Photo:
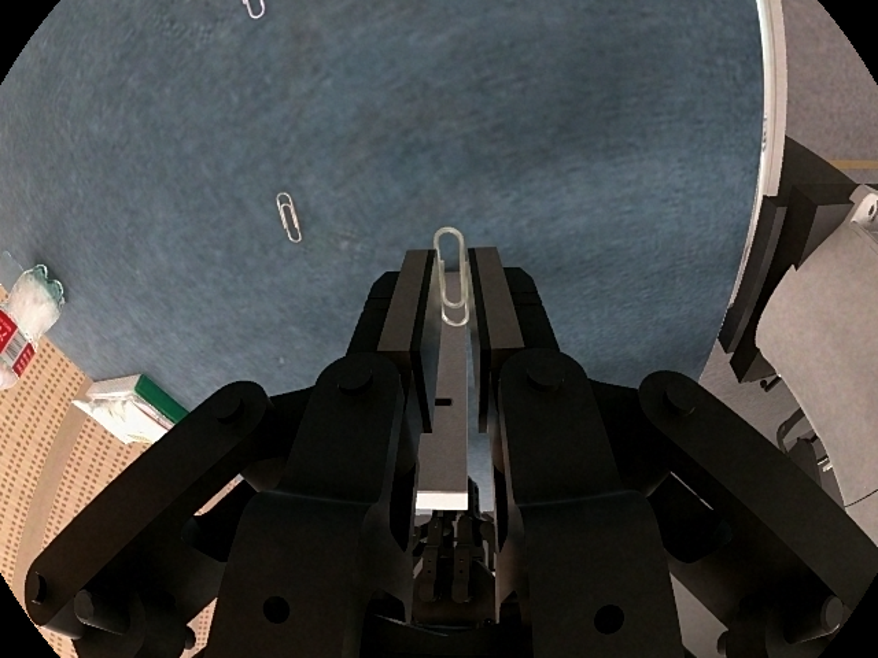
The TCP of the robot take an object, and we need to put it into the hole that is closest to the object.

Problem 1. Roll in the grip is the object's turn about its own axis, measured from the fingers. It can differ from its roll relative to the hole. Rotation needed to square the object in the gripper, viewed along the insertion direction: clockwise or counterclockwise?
Counterclockwise
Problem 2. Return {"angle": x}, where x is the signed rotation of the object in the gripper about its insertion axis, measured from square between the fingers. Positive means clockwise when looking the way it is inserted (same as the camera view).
{"angle": 10.7}
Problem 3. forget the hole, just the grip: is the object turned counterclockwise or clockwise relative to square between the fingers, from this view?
clockwise
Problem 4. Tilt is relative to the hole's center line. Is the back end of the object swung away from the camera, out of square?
Yes
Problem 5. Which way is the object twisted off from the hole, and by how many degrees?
Clockwise, 10.1°
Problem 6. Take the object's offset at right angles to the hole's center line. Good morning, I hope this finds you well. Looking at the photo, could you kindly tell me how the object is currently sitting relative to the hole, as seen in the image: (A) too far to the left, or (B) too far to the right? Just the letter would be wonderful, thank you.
B
